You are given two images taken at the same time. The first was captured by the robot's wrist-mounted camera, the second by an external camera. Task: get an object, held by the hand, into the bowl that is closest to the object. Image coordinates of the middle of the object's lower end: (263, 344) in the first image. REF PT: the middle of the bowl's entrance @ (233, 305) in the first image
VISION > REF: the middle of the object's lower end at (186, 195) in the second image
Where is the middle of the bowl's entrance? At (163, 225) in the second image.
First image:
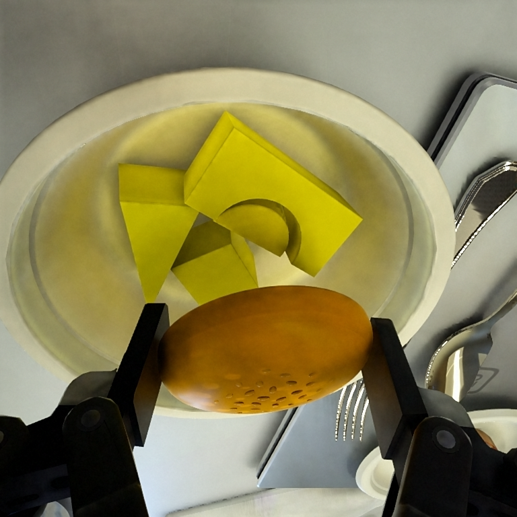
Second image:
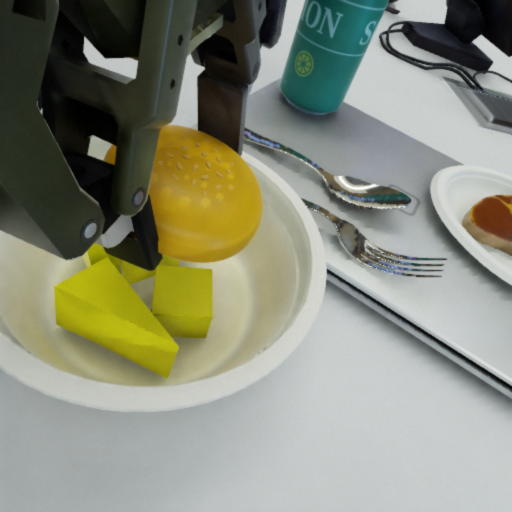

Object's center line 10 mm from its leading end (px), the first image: (268, 372)
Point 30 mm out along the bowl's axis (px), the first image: (238, 380)
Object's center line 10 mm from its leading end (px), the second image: (193, 179)
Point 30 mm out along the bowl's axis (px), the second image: (166, 172)
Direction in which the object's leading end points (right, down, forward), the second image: [-0.43, 0.55, 0.72]
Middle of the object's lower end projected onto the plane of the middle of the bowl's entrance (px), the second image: (183, 217)
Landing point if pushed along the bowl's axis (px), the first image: (259, 314)

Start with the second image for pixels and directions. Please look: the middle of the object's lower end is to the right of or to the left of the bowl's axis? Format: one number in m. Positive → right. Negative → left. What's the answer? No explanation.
0.0086

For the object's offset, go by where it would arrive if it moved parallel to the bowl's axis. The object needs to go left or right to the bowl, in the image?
Left

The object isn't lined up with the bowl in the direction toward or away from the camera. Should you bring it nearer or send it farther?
Nearer

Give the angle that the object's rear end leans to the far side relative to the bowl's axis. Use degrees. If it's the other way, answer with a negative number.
-3

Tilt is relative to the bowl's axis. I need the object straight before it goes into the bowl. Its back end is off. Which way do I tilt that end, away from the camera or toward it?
Away from the camera.

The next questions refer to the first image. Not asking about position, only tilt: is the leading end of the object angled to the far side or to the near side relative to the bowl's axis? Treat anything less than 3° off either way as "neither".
Near side
